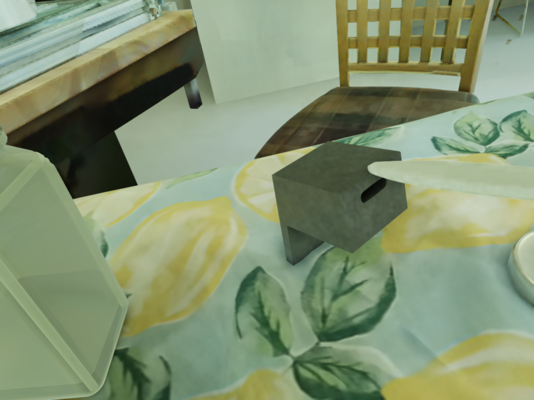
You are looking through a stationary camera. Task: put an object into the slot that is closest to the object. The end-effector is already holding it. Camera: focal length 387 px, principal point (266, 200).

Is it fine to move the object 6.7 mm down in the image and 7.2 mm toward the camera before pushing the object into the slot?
No. That move goes the wrong way. Tilt the object's back end 4° down in the image and 4° toward the camera, pivoting on its leading end. Move the object 6.7 mm down in the image and 7.2 mm away from the camera. Then push it straight in.
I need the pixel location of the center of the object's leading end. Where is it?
(368, 167)
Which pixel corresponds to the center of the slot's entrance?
(374, 189)
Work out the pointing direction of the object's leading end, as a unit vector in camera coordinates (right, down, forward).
[-0.66, -0.16, 0.73]
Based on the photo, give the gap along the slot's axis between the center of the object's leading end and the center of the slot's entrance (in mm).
1.1 mm
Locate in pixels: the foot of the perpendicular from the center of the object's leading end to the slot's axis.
(376, 190)
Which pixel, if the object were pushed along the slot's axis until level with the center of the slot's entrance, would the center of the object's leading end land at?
(365, 166)
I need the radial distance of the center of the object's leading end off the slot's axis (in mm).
9.9 mm
